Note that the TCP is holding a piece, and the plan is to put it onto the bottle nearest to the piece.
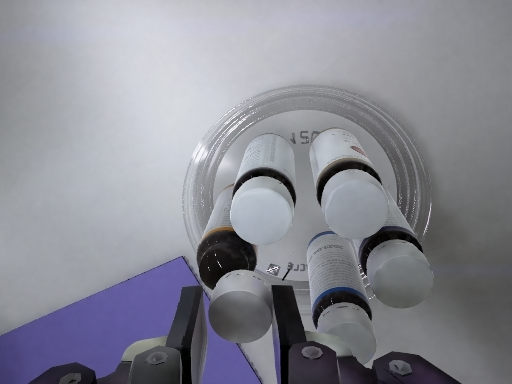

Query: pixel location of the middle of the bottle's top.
(223, 271)

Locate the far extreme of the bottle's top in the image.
(219, 292)

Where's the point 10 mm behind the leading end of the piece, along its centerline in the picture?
(240, 311)

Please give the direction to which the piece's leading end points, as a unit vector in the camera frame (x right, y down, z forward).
[0.05, -0.36, 0.93]

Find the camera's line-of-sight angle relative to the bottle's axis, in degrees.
31.2°

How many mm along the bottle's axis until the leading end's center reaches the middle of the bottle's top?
8.7 mm

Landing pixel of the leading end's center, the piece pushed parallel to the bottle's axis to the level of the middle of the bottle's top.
(245, 281)

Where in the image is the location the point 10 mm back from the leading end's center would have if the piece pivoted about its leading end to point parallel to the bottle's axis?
(240, 311)

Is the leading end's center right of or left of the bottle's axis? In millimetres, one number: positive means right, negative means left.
8.9

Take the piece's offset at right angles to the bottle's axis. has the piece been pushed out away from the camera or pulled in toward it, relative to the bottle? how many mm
pushed out away from the camera, 2.1 mm
